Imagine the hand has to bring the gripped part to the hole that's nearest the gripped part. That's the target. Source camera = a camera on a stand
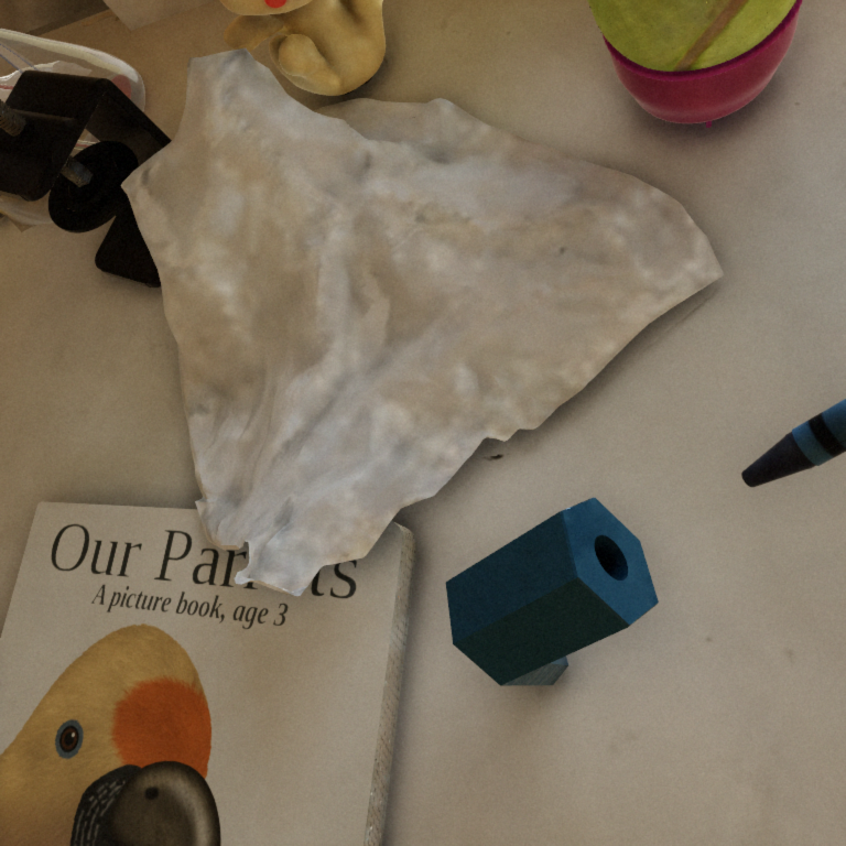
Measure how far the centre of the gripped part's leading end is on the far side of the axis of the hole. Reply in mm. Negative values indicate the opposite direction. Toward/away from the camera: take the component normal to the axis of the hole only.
8.5

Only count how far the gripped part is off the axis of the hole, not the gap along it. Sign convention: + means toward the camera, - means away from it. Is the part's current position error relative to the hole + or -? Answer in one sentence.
The error is -.

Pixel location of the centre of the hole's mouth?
(611,557)

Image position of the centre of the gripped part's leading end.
(746,480)

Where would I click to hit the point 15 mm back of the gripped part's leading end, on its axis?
(818,440)

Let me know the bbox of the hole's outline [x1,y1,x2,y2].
[594, 535, 627, 580]

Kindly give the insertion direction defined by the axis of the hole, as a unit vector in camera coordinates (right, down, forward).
[-0.62, 0.52, 0.59]

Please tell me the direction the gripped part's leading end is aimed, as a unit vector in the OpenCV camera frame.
[-0.62, 0.53, 0.58]

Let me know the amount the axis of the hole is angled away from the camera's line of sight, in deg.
60 degrees

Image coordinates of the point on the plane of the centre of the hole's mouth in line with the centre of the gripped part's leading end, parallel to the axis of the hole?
(627,544)

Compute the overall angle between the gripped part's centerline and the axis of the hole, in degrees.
1 degree
